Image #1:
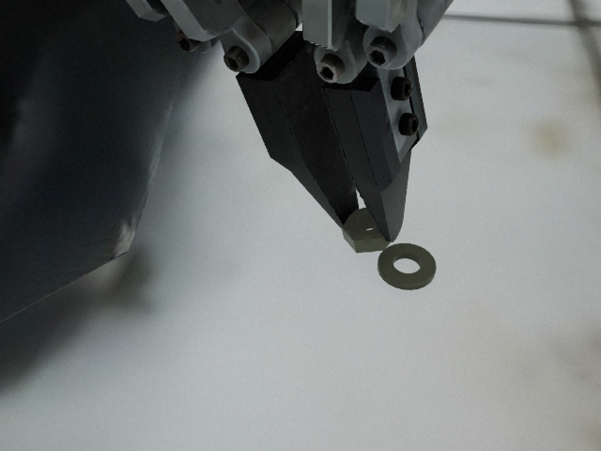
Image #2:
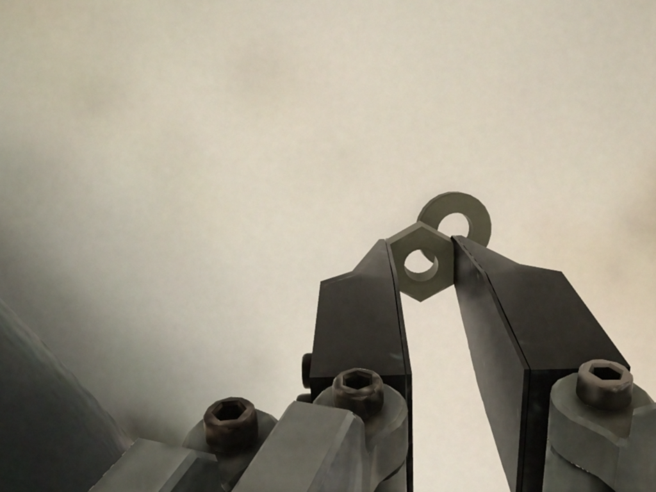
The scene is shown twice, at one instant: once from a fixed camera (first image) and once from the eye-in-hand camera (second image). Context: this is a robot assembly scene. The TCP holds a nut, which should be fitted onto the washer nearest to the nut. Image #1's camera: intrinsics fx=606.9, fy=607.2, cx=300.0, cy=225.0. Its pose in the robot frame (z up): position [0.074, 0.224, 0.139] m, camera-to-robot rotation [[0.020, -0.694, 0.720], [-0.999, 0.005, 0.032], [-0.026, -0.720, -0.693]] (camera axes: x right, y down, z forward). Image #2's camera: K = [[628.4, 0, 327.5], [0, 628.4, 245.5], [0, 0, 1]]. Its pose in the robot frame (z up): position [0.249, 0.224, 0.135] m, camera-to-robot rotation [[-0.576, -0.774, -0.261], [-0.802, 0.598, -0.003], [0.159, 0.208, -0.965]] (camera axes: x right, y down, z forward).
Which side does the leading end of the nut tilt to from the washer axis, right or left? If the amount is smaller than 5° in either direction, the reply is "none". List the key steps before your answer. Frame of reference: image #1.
Leading end at [371, 237]
10 mm back along its center line: [365, 211]
If it were straight, that would be at [373, 212]
The difference has a component of 7.4 px left
At about 3.52 px/mm, that's 7.4 / 3.52 = 2.1 mm
Its tail end leans asin(2.1 / 10) = 12° that way, so its leading end points right
Final answer: Right
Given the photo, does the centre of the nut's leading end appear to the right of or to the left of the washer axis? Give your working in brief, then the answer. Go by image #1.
Leading end at [371, 237], washer at [407, 262]
Gap along the axis ≈ 7.6 mm
Pushed straight on, it lands at [369, 254]
Its miss has a component of 37.9 px left
Scale that way ≈ 3.34 px/mm
Offset = 37.9 / 3.34 = 11.3 mm
Final answer: Left
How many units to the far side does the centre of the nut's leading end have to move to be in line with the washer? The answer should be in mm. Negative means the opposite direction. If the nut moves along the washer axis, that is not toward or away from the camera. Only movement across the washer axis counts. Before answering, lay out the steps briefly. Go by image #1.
Image #1: leading end at [371, 237], washer at [407, 262]
Image #2: leading end at [418, 256], washer at [455, 231]
Let g be the gap along the axis, d the offset away from image #1's camera, and s the offset to the right in image #1
s ≈ -11.3 mm
In image #1 it looks 5.9 mm out along the axis: 0.68 g + 0.73 d + 0.03 s = 5.9
In image #2 it looks -4.2 mm out along the axis: 0.39 g - 0.75 d + 0.54 s = -4.2
Solving: g = 7.6 mm, d = 1.4 mm
Final answer: -1.4
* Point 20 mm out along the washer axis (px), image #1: [413, 214]
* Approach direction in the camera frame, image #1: [0.03, 0.72, 0.69]
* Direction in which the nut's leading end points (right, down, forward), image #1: [0.23, 0.75, 0.63]
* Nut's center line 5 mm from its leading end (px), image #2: [420, 264]
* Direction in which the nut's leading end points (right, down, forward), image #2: [0.04, -0.28, 0.96]
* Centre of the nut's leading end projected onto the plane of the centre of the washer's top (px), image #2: [408, 249]
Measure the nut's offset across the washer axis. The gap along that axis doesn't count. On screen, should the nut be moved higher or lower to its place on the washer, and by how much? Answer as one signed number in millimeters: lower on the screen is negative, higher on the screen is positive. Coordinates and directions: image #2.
+3.7 mm
